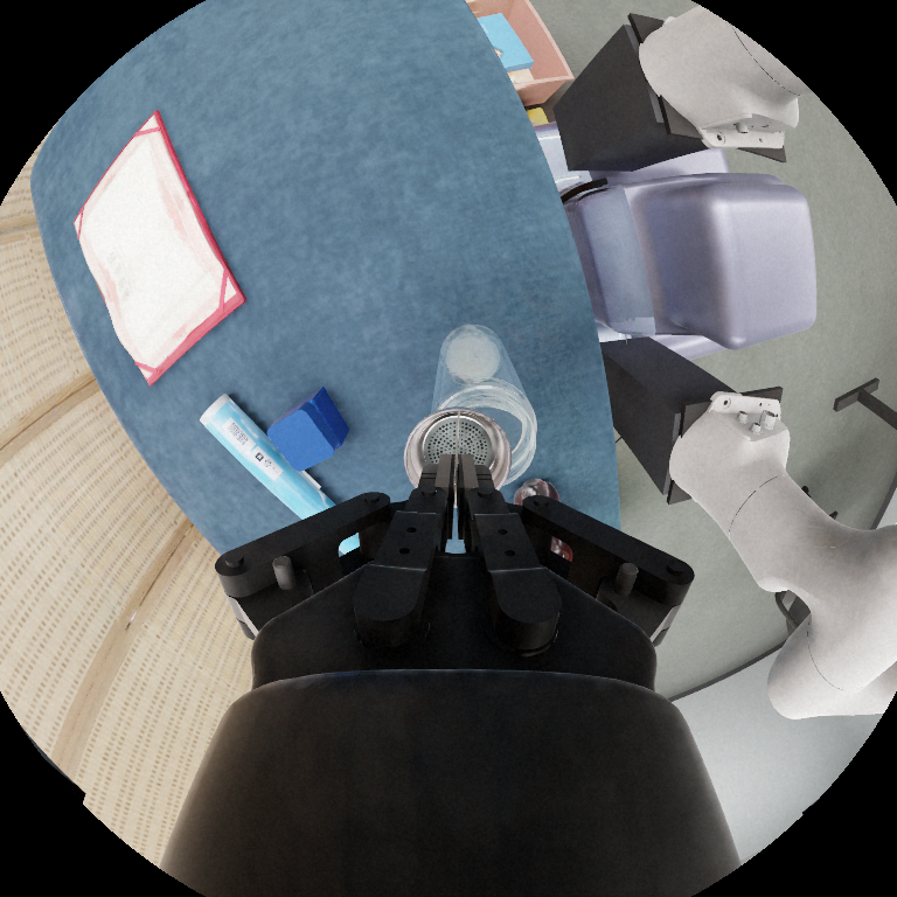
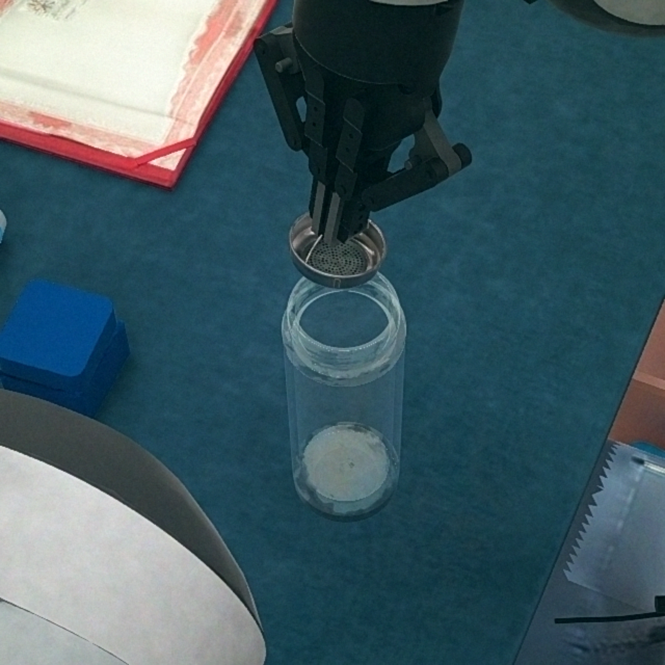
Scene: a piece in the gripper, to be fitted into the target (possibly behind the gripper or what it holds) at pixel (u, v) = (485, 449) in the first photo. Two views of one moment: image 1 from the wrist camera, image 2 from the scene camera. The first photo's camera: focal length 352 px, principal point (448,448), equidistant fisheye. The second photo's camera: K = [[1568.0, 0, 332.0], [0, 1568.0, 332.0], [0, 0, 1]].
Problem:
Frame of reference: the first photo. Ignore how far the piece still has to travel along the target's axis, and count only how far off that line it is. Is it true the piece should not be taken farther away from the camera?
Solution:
No
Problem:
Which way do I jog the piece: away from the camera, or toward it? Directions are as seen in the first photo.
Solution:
away
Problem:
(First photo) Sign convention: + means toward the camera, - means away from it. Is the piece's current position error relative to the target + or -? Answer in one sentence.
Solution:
The error is +.
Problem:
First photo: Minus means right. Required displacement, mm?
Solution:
-15.0 mm
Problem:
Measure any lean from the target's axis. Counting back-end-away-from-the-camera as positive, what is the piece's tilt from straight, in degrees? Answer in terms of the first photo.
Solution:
-11.8 degrees
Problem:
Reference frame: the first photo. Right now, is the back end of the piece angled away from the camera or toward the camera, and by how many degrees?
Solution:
Toward the camera, 11.8 degrees
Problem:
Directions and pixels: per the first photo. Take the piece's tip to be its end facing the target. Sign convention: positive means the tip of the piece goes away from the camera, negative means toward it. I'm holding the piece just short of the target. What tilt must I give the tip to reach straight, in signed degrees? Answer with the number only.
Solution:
-11.8
